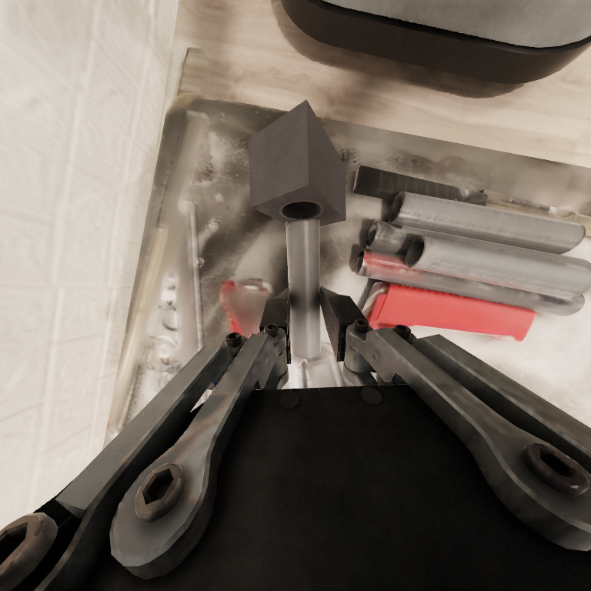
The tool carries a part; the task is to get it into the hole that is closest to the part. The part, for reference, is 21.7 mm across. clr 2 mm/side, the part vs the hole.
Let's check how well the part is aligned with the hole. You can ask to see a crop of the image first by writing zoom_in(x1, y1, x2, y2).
zoom_in(200, 150, 420, 370)
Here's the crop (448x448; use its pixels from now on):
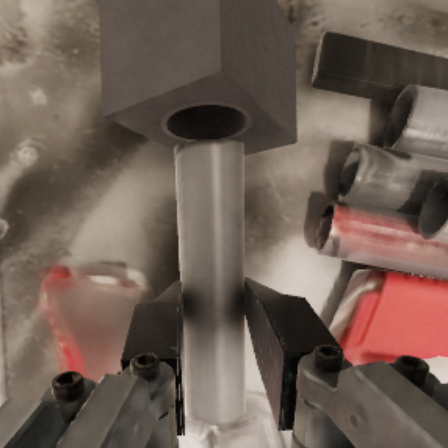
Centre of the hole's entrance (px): [206, 124]
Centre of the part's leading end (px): [208, 146]
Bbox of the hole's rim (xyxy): [166, 104, 246, 140]
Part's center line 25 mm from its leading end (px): [211, 226]
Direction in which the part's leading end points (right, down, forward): [-0.04, -0.98, -0.21]
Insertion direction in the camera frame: [-0.03, -1.00, -0.02]
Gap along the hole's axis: 8 mm
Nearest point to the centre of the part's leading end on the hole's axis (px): [207, 148]
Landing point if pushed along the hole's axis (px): [208, 121]
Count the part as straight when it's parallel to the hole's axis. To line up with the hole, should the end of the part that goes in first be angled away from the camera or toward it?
away
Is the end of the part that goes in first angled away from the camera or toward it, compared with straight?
toward
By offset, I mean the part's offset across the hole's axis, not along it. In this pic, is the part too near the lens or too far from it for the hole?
Too near
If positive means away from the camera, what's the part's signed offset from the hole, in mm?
-2 mm
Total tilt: 11°
